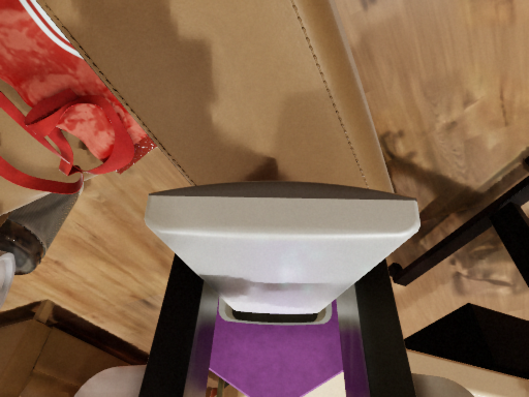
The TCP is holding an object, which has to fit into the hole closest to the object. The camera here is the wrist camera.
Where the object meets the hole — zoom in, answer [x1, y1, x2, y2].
[210, 200, 380, 370]
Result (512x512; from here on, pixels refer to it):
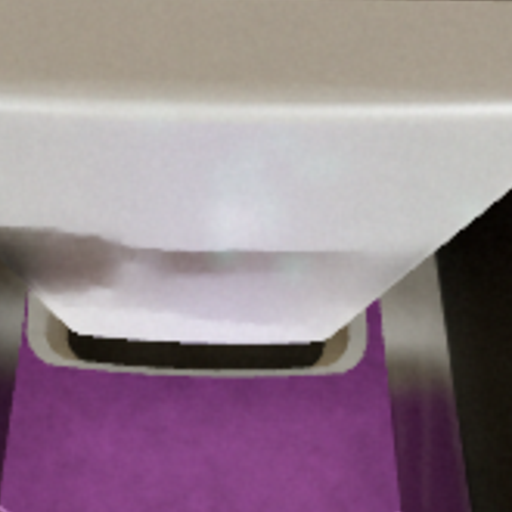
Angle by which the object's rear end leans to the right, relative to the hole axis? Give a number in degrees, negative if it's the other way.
0
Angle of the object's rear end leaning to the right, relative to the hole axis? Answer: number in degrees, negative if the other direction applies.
0
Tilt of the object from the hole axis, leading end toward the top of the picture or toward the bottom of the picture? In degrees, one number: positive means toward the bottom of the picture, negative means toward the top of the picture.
3
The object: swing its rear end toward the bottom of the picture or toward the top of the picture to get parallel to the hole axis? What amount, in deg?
Down, 3°
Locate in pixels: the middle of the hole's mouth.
(196,315)
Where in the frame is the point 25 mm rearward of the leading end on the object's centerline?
(201,278)
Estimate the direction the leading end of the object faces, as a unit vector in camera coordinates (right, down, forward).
[0.03, 0.39, 0.92]
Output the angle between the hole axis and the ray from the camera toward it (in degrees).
3°
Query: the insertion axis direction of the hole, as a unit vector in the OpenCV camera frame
[0.03, 0.34, 0.94]
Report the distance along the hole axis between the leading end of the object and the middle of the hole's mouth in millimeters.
Hard to tell when looking along the axis: roughly 0 to 10 mm. A look from the side would settle it.
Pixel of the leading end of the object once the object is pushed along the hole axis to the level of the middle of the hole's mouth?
(199,312)
